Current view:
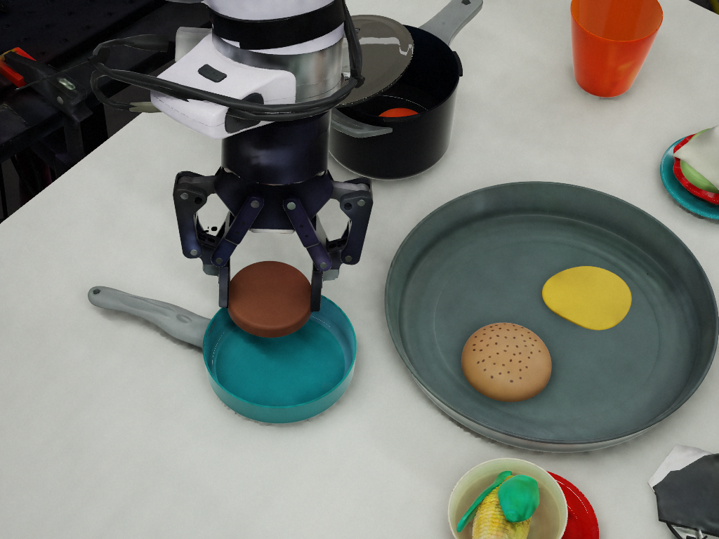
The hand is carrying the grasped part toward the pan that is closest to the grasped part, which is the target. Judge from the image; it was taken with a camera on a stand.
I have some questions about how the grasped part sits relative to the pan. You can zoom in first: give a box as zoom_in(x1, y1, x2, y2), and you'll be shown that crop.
zoom_in(110, 170, 430, 490)
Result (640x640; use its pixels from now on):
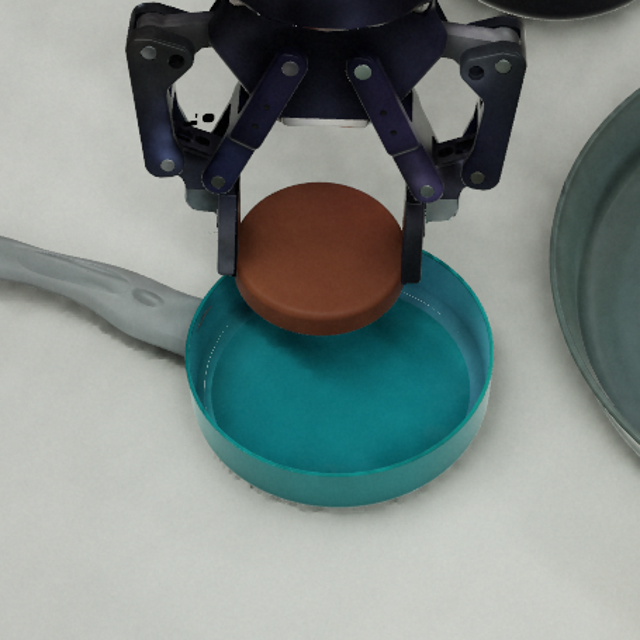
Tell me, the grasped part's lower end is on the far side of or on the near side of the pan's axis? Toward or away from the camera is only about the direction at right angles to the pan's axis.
far side
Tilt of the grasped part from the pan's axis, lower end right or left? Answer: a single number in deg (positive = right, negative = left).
-1
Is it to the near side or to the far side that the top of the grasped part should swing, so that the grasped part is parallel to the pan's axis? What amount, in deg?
0 degrees
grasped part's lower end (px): [321, 269]
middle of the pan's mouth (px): [339, 349]
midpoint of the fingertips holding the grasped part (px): [319, 277]
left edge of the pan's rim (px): [188, 354]
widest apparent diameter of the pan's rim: 301 px
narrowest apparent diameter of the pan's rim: 238 px
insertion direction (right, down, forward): [-0.02, 0.64, 0.77]
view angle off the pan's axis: 37 degrees
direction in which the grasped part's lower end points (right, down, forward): [-0.05, 0.64, 0.77]
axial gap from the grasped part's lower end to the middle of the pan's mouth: 8 mm
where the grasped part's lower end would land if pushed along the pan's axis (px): [321, 282]
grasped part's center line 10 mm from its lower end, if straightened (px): [320, 252]
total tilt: 1 degree
